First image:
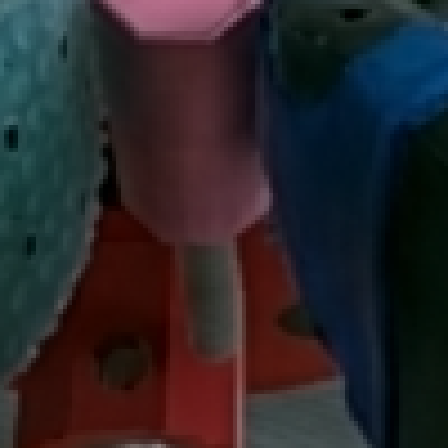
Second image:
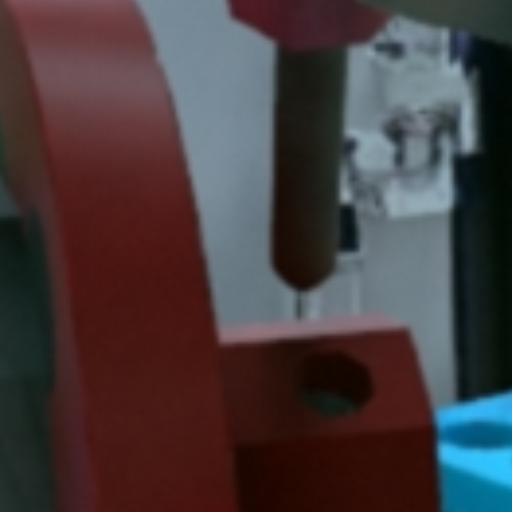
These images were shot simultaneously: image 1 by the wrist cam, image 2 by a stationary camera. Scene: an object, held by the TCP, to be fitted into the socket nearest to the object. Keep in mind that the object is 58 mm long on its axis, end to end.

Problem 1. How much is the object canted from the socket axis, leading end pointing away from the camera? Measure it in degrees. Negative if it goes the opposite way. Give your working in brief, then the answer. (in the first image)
If it were straight, the object would be seen about 22° from end-on
It's seen about 26° from end-on
Its tail end leans 26 - 22 = 4° farther from the camera, so its leading end points closer to the camera
Answer: -4
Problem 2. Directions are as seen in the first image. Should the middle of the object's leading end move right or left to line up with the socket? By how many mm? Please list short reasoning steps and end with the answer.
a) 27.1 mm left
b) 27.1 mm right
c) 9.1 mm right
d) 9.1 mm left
Leading end at x=216, y=347, socket at x=121, y=360
Gap along the axis ≈ 1.3 mm
Pushed straight in, it lands at x=216, y=351
Its miss has a component of 95.1 px right
Scale that way ≈ 10.42 px/mm
Offset = 95.1 / 10.42 = 9.1 mm
Answer: d
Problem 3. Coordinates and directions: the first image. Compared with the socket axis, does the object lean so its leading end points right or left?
left
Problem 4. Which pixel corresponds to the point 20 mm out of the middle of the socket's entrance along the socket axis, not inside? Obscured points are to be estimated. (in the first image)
x=97, y=276
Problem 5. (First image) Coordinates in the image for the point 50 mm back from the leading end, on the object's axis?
x=185, y=39
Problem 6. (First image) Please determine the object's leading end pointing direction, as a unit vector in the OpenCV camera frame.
[-0.03, 0.64, 0.77]
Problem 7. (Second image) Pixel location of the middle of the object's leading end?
x=302, y=276
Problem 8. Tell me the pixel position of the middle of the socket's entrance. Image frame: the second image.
x=333, y=384
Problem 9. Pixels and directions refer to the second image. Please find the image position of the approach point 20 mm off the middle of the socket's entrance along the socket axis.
x=366, y=207
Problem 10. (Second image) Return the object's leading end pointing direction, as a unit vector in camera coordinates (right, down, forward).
[-0.06, 0.57, 0.82]
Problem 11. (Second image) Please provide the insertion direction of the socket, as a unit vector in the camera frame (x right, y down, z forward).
[-0.14, 0.57, 0.81]
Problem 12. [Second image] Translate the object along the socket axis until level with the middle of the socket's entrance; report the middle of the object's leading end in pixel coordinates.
x=301, y=287
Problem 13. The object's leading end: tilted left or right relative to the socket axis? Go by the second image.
right
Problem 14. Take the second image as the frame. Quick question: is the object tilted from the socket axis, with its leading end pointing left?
no
